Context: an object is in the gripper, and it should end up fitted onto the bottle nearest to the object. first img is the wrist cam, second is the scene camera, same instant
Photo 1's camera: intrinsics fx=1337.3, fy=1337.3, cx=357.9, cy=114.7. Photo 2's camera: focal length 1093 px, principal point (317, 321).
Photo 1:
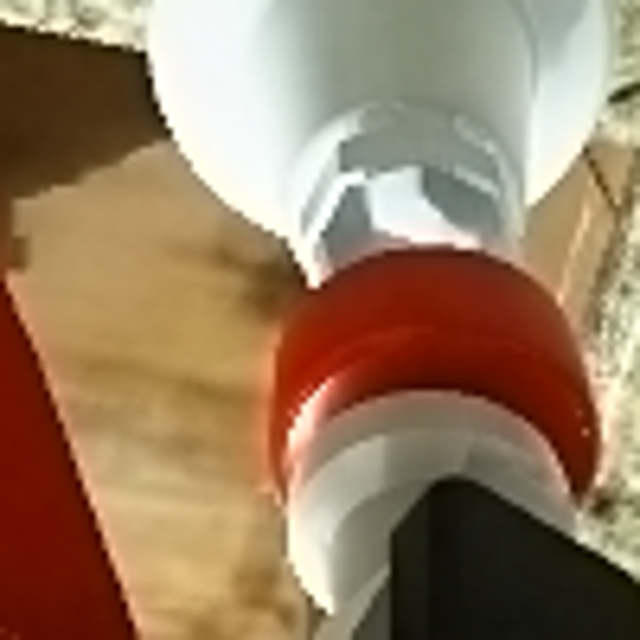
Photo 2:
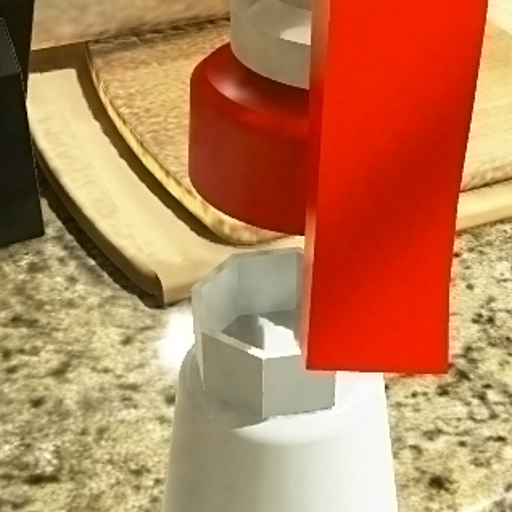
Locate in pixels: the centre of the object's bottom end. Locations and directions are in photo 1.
(426, 378)
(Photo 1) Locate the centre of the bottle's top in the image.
(413, 257)
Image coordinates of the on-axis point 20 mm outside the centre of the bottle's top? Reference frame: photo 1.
(425, 341)
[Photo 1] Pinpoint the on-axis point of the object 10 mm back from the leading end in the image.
(433, 437)
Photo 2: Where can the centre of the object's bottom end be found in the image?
(307, 173)
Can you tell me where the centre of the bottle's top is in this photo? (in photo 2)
(281, 299)
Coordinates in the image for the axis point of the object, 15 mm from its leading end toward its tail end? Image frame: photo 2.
(316, 73)
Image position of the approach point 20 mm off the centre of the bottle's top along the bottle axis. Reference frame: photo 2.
(282, 183)
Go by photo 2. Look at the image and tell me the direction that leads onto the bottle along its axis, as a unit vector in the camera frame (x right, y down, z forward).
[-0.03, 0.78, 0.63]
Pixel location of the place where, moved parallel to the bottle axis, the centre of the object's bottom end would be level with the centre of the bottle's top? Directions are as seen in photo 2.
(304, 286)
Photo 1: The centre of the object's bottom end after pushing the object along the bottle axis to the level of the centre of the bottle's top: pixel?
(415, 292)
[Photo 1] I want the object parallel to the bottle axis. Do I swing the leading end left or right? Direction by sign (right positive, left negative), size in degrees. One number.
-1
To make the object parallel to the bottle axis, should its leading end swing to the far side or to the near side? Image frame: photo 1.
Far side
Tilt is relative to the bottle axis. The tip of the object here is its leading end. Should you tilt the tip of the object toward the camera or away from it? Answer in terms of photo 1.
away
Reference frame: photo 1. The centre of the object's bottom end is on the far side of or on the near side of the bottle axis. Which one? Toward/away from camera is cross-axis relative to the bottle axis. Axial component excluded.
Far side
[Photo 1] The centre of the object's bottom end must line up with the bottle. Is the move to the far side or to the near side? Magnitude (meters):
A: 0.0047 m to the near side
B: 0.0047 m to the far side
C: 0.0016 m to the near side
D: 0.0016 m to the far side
A
